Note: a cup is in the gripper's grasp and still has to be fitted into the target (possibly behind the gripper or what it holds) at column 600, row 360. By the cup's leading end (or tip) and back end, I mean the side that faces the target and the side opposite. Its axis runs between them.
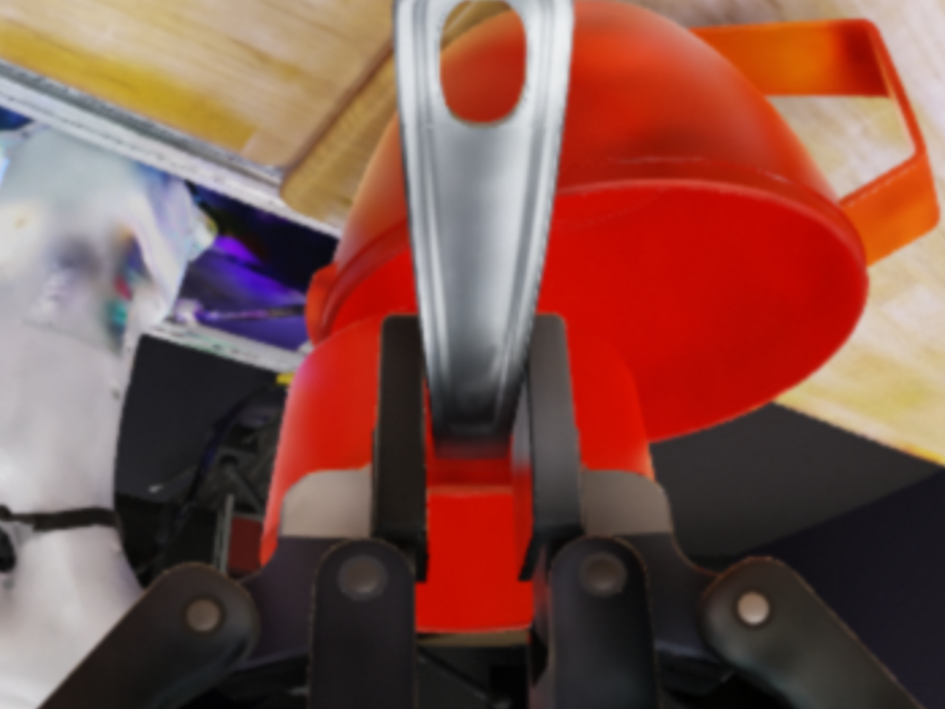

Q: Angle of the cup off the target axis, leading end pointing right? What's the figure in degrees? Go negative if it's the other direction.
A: -1
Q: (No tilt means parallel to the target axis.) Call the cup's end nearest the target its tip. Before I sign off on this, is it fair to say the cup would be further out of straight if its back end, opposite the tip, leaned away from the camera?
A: No
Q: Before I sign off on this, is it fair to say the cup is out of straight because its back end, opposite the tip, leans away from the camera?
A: No
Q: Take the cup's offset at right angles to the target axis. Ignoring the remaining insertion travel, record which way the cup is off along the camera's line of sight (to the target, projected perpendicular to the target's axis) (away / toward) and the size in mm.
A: Away, 4.5 mm
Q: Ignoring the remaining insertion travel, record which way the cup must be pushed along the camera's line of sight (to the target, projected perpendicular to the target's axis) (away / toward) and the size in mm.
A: Toward, 4.5 mm
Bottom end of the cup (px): (461, 411)
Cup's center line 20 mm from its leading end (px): (462, 481)
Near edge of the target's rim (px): (617, 189)
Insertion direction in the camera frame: [0.01, -0.80, 0.60]
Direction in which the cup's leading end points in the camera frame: [0.02, -0.68, 0.73]
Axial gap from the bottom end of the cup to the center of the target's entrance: 9.1 mm
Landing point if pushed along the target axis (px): (461, 378)
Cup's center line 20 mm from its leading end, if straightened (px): (462, 487)
